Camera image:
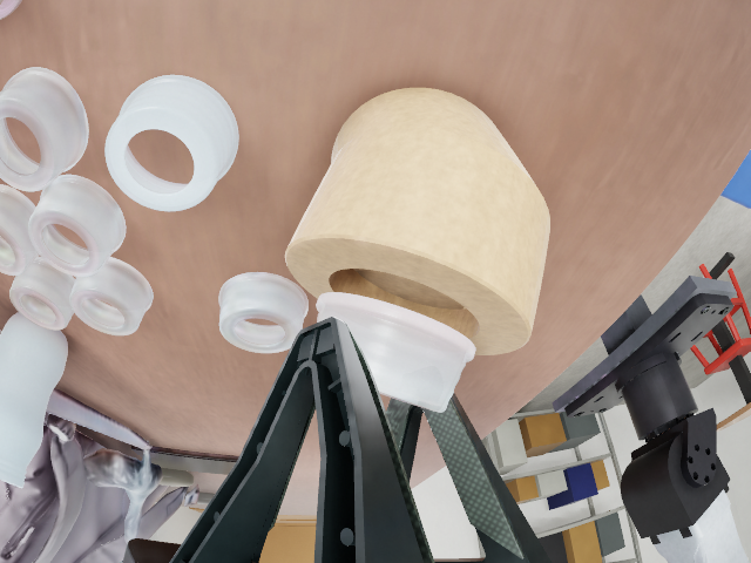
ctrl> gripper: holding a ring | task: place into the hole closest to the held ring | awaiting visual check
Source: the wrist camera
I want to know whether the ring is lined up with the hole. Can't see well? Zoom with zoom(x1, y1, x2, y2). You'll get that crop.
zoom(280, 140, 600, 460)
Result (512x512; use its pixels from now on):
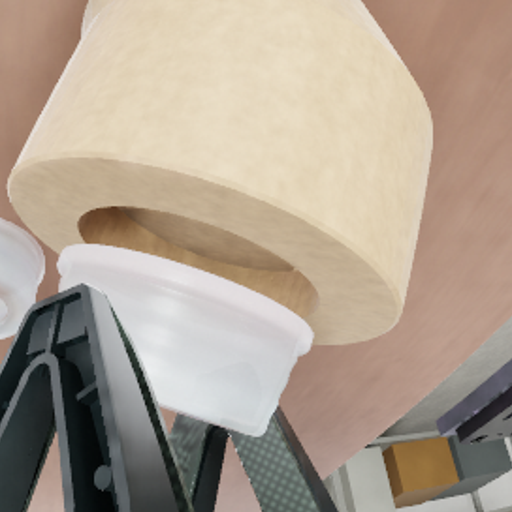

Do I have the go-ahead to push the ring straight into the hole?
Not yet. Tilt the ring's rear end 4° towards the camera, pivoting on its leading end. Move the ring 4.6 mm away from the camera. Then slide it straight in.

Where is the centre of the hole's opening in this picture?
[195, 271]

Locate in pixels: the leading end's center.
[186, 298]

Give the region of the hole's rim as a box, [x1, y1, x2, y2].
[77, 206, 319, 320]

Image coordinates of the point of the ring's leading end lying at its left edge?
[63, 255]

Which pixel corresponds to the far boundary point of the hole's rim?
[184, 301]

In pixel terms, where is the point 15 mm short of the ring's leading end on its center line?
[156, 382]

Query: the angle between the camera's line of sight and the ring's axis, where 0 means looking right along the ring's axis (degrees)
79°

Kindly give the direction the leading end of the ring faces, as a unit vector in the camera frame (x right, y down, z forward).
[0.33, -0.90, 0.28]

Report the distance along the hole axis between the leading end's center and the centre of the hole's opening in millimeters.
6.6 mm

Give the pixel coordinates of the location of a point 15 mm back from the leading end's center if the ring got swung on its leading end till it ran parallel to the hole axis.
[155, 381]

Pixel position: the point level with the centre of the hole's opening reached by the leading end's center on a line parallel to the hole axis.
[198, 263]
